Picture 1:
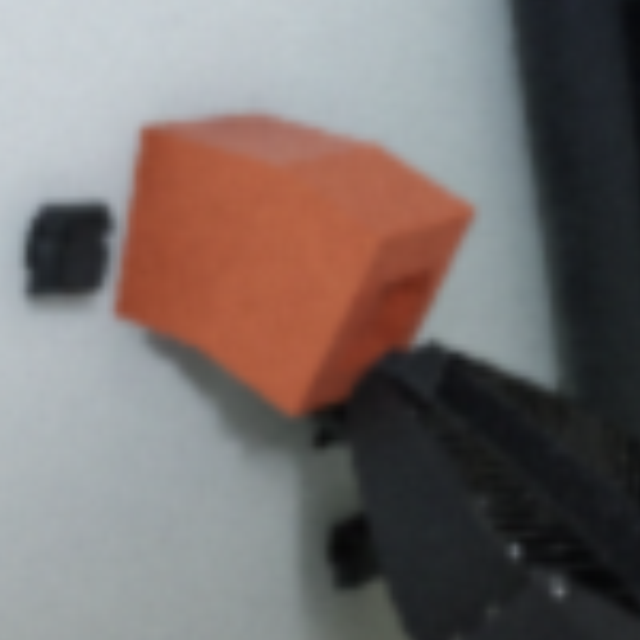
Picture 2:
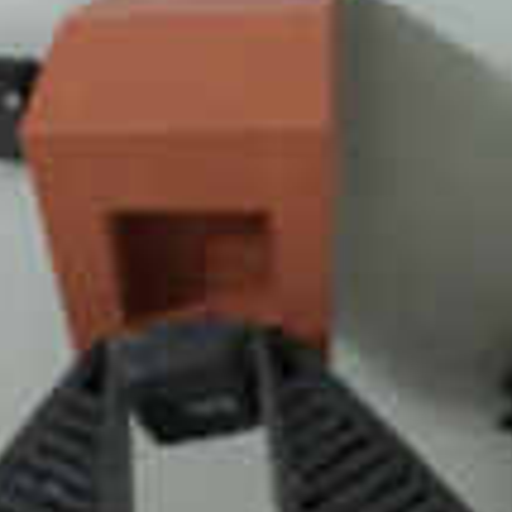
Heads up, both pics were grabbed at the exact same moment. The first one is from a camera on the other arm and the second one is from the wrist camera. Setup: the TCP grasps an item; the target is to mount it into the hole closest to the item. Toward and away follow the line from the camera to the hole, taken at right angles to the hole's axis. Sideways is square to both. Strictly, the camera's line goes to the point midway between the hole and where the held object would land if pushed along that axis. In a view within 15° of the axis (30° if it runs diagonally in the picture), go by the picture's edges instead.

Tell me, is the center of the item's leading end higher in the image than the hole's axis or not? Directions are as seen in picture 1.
No
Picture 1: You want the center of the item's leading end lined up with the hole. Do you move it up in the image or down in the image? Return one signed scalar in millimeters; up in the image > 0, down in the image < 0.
+9.6
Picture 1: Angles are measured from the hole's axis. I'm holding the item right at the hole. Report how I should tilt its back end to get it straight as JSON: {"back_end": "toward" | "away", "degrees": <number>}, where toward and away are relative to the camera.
{"back_end": "toward", "degrees": 8}
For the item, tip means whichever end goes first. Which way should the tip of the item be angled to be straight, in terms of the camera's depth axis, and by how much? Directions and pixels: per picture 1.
Away from the camera, 8°
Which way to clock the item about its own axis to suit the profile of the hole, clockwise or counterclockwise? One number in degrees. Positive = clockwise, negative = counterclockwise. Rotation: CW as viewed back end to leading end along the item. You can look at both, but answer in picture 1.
+8
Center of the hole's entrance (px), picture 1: (385, 320)
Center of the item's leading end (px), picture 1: (373, 374)
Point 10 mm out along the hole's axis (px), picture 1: (426, 348)
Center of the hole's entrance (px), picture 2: (192, 271)
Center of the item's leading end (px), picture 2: (190, 345)
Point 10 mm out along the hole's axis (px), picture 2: (184, 329)
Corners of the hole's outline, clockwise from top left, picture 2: (102, 210), (268, 209), (276, 326), (124, 325)
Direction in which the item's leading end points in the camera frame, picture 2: [-0.05, -0.64, 0.77]
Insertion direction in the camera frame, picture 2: [0.09, -0.64, 0.76]
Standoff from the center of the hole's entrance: 3.1 mm
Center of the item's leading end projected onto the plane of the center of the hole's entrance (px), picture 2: (193, 328)
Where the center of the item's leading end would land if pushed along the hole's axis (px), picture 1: (361, 365)
